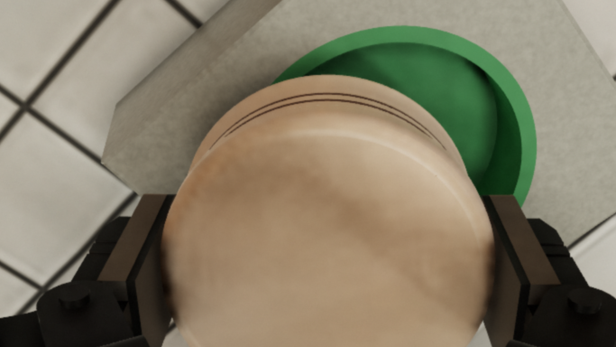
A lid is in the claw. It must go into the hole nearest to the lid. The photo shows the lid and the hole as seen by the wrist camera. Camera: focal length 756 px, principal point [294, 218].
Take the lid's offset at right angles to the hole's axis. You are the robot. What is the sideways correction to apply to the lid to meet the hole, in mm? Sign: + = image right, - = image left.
+16.1 mm
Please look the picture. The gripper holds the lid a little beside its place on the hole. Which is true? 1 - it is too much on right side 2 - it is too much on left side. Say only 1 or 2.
2
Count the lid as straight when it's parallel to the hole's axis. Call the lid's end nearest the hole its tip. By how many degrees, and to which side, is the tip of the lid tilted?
5° to the right
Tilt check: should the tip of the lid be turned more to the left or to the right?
left
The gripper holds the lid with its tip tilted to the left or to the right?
The tip is tilted to the right.
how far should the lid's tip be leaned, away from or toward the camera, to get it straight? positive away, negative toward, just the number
-9°
